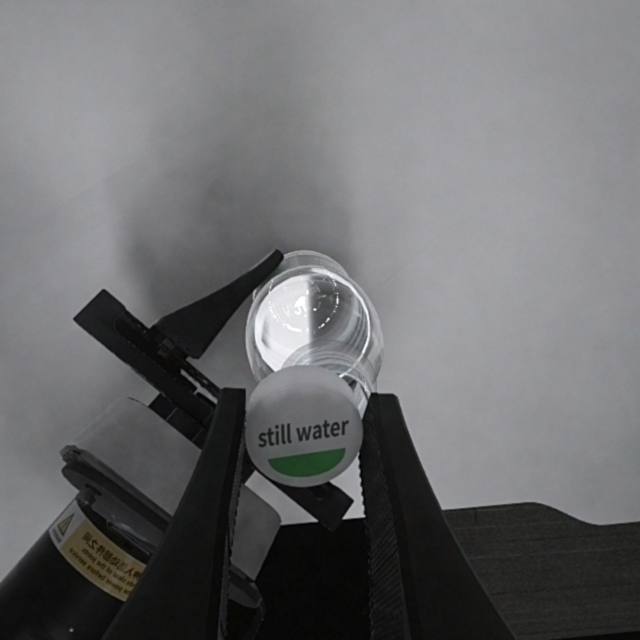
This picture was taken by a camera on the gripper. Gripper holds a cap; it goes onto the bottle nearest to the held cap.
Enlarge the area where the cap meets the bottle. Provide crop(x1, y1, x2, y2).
crop(200, 290, 480, 570)
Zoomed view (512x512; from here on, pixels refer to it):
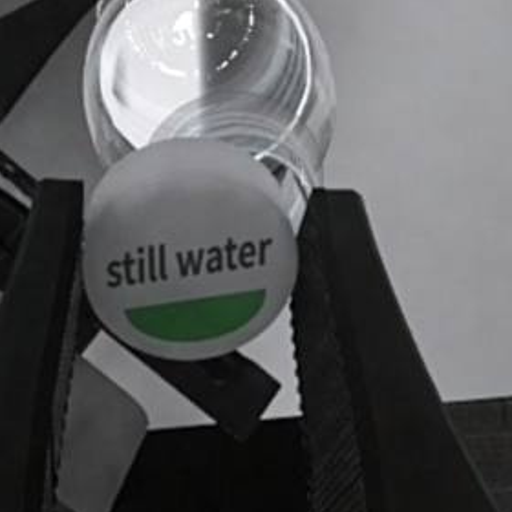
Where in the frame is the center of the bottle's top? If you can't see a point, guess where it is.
(242, 220)
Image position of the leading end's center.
(187, 229)
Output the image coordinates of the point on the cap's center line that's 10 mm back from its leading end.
(190, 264)
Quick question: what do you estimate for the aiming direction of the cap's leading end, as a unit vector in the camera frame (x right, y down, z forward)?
[-0.08, -0.32, 0.94]
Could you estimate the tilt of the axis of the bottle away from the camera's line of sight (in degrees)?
24°
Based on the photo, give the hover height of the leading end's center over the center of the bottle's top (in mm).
2.0 mm
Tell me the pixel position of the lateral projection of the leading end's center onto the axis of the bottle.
(243, 225)
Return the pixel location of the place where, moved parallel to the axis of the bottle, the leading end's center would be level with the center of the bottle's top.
(187, 224)
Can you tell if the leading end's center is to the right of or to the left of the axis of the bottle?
left
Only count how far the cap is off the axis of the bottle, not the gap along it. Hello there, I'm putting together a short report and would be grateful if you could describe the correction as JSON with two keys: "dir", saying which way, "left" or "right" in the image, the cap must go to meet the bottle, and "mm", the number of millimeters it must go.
{"dir": "right", "mm": 8.6}
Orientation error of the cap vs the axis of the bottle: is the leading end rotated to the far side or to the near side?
near side
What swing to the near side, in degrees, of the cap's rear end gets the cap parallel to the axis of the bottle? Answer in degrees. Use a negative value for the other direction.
+6
